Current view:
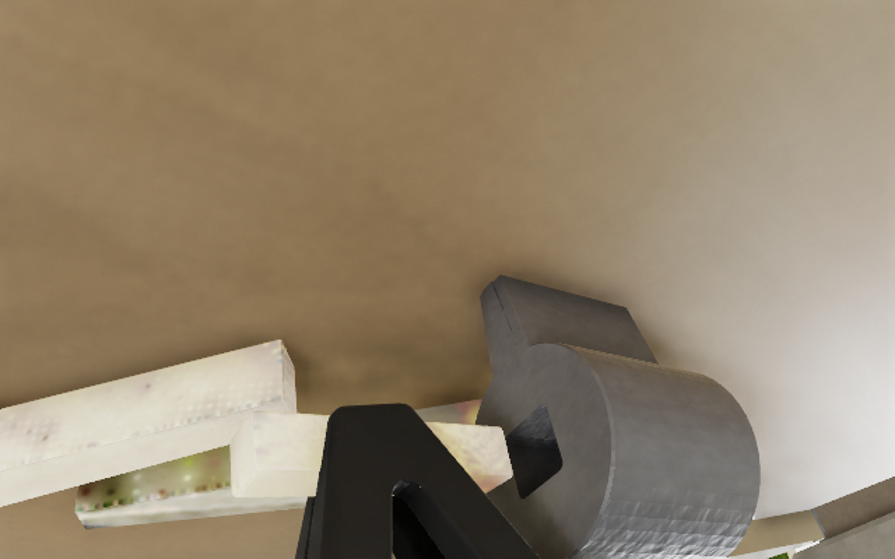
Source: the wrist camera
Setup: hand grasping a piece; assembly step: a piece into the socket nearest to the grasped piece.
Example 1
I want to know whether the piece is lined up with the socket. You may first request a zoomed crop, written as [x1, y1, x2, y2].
[400, 349, 610, 559]
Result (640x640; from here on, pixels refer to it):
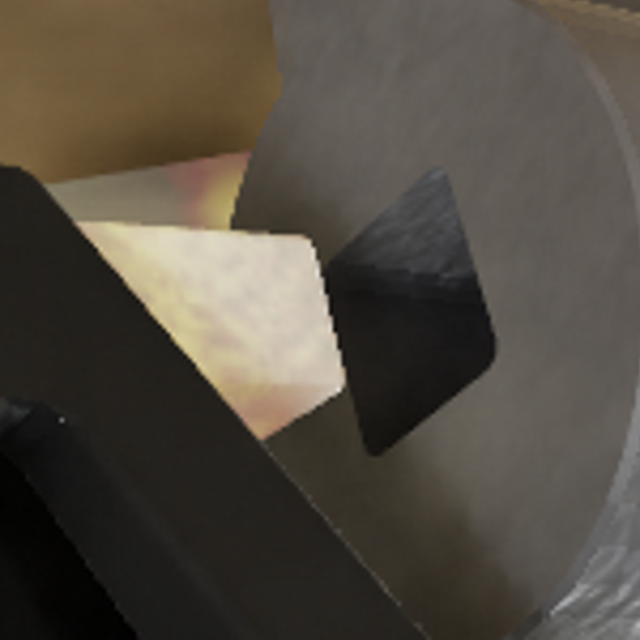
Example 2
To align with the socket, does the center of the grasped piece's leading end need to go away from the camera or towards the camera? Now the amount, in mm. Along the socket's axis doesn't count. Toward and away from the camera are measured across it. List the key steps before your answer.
Leading end at (296, 339), socket at (405, 311)
Gap along the axis ≈ 7.0 mm
Pushed straight in, it lands at (389, 349)
Its miss has a component of 13.3 px away from the camera
Scale that way ≈ 10.34 px/mm
Offset = 13.3 / 10.34 = 1.3 mm
Final answer: towards, 1.3 mm
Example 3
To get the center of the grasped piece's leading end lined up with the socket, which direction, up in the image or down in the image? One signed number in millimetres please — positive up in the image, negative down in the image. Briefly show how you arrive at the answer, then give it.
Leading end at (296, 339), socket at (405, 311)
Gap along the axis ≈ 7.0 mm
Pushed straight in, it lands at (389, 349)
Its miss has a component of 39.4 px down in the image
Scale that way ≈ 16.79 px/mm
Offset = 39.4 / 16.79 = 2.3 mm
Final answer: +2.3
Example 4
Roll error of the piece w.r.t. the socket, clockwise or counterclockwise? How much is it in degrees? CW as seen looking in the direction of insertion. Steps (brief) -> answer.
Across its leading end, its midline runs from (279, 262) to (314, 418)
Matched to the socket, that would run from (276, 264) to (317, 416)
So it's rolled about 4° clockwise
Final answer: clockwise, 4°
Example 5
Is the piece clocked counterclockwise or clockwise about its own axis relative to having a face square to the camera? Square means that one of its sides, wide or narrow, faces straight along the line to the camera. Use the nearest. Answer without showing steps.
counterclockwise
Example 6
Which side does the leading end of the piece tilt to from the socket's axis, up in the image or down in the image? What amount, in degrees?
up, 4°
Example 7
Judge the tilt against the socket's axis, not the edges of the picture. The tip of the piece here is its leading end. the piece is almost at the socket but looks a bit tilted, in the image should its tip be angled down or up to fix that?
its tip should be angled down.
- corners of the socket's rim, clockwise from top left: (318, 265), (442, 159), (503, 363), (368, 464)
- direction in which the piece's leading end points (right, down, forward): [0.86, 0.14, 0.49]
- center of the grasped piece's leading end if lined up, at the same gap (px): (313, 300)
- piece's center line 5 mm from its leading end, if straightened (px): (228, 331)
